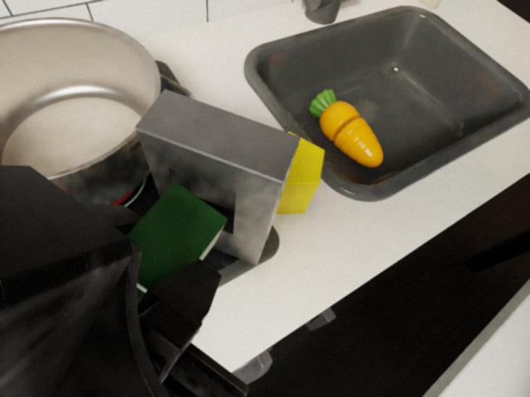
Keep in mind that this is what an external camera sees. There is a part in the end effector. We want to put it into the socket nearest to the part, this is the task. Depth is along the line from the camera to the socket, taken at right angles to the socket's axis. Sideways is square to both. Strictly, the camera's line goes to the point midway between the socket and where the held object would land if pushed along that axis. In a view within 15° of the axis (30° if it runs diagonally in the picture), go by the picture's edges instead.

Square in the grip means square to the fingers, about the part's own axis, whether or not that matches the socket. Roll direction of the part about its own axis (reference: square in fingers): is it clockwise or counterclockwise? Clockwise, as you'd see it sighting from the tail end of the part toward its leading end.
Clockwise
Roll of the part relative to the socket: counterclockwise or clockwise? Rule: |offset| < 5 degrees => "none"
Clockwise
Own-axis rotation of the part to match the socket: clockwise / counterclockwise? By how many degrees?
11 degrees counterclockwise
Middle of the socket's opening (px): (204, 205)
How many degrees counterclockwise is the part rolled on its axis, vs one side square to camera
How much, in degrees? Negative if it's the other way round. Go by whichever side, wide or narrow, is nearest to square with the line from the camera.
8
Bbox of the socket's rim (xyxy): [168, 167, 236, 234]
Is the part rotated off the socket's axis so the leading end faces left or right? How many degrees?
11 degrees right
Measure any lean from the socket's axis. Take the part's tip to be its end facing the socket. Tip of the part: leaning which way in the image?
Right
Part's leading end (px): (198, 215)
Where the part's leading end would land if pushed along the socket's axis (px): (203, 205)
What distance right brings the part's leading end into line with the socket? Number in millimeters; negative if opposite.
0.3
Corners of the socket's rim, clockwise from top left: (168, 167), (236, 193), (233, 234), (180, 214)
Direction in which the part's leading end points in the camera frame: [0.52, -0.73, 0.45]
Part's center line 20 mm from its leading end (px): (169, 250)
